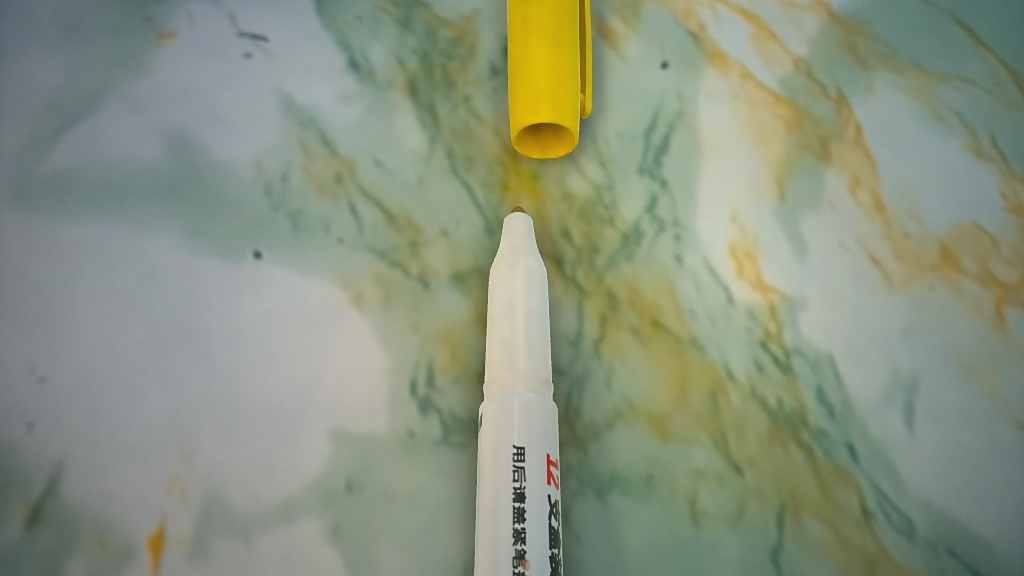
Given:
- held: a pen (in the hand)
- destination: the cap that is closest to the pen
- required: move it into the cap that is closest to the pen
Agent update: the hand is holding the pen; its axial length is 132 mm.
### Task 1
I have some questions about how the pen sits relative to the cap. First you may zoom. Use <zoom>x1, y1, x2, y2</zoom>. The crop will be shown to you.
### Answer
<zoom>340, 10, 790, 460</zoom>
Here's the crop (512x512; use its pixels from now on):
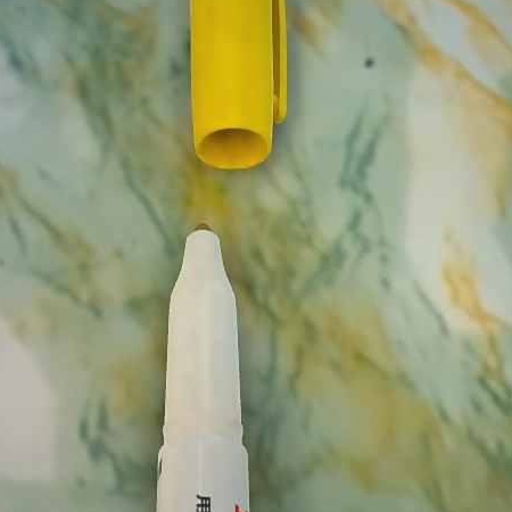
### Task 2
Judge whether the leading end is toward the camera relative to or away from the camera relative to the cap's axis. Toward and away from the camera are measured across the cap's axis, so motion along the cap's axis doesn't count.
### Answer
toward
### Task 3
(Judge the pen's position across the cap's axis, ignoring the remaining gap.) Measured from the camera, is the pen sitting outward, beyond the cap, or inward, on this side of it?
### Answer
Inward
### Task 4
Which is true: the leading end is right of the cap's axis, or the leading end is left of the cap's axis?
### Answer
left
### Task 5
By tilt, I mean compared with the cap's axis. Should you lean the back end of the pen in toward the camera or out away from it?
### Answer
away
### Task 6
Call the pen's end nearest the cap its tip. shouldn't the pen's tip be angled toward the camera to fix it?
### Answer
yes
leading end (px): (202, 224)
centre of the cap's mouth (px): (233, 149)
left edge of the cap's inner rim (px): (199, 149)
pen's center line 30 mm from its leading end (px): (202, 432)
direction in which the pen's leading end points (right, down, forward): [0.00, -0.83, 0.55]
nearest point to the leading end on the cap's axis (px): (234, 238)
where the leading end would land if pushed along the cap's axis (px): (202, 133)
